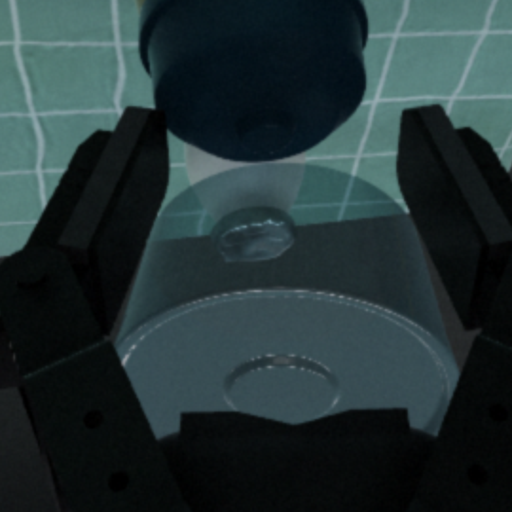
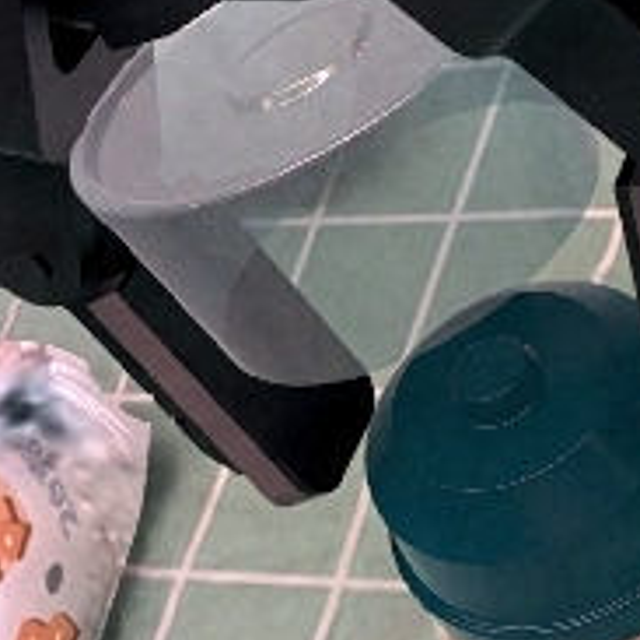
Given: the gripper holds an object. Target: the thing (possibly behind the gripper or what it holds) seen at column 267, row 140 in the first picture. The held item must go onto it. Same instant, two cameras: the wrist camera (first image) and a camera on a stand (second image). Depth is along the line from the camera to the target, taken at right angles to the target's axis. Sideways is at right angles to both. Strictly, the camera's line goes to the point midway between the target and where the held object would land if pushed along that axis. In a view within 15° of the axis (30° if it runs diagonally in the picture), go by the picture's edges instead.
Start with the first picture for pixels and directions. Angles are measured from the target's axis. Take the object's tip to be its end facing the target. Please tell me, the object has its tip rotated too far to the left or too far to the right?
Too far to the right.
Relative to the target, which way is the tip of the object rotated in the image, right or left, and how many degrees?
Right, 7 degrees
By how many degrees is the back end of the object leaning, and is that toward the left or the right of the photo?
7°, toward the left.
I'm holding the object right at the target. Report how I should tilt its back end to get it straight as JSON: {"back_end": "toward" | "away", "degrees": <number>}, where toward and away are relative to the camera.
{"back_end": "away", "degrees": 14}
